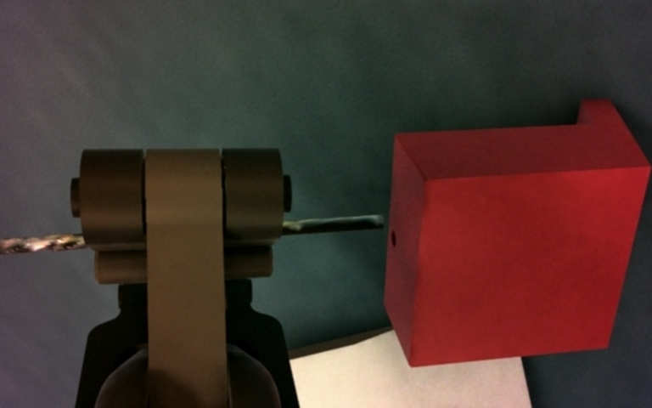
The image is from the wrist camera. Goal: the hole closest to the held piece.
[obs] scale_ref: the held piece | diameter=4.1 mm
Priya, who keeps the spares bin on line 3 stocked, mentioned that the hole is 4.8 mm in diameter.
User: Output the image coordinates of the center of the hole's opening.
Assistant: (393, 238)

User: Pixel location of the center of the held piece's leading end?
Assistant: (381, 221)

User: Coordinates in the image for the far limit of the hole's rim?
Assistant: (391, 238)

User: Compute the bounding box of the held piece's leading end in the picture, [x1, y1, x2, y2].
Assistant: [379, 214, 384, 229]

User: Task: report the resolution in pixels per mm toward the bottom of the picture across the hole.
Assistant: 3.5

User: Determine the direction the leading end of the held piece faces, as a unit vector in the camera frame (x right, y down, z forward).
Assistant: [0.97, -0.06, 0.25]

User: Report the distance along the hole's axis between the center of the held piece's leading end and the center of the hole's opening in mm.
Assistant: 4 mm

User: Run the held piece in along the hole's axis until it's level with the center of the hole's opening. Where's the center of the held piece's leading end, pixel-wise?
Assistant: (394, 221)

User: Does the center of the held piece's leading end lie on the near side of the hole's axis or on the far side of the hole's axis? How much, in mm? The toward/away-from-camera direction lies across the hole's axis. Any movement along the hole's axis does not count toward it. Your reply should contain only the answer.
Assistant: 3 mm to the near side

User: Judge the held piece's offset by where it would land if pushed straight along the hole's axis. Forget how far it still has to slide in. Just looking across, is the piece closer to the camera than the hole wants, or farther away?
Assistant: closer

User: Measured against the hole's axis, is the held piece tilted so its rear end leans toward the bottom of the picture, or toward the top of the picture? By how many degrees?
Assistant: 0°

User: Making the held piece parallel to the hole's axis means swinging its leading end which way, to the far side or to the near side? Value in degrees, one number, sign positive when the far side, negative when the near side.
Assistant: -5
